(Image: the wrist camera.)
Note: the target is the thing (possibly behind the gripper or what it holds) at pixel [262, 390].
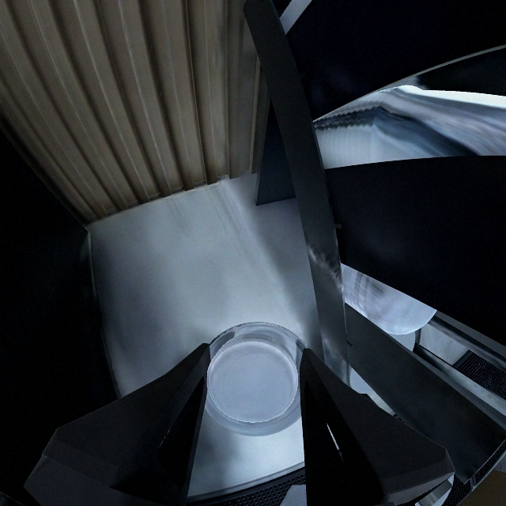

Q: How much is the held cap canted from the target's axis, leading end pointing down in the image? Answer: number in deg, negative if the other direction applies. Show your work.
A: Leading end at (254, 373)
20 mm back along its center line: (254, 382)
If it were straight, that would be at (257, 377)
The difference has a component of 5.8 px down in the image
At about 2.27 px/mm, that's 5.8 / 2.27 = 2.6 mm
Its rear end leans asin(2.6 / 20) = 7° that way, so its leading end points up in the image
Answer: -7

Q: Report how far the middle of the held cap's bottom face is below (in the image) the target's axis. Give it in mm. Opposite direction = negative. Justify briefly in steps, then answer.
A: Leading end at (254, 373), target at (262, 390)
Gap along the axis ≈ 10.4 mm
Pushed straight on, it lands at (252, 372)
Its miss has a component of 18.2 px up in the image
Scale that way ≈ 1.77 px/mm
Offset = 18.2 / 1.77 = 10.3 mm
Answer: -10.3

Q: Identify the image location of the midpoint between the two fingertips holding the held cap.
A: (255, 357)

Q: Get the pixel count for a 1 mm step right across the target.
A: 1.9

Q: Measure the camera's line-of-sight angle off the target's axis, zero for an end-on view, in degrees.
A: 10 degrees

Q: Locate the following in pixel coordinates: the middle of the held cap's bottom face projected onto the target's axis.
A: (264, 393)
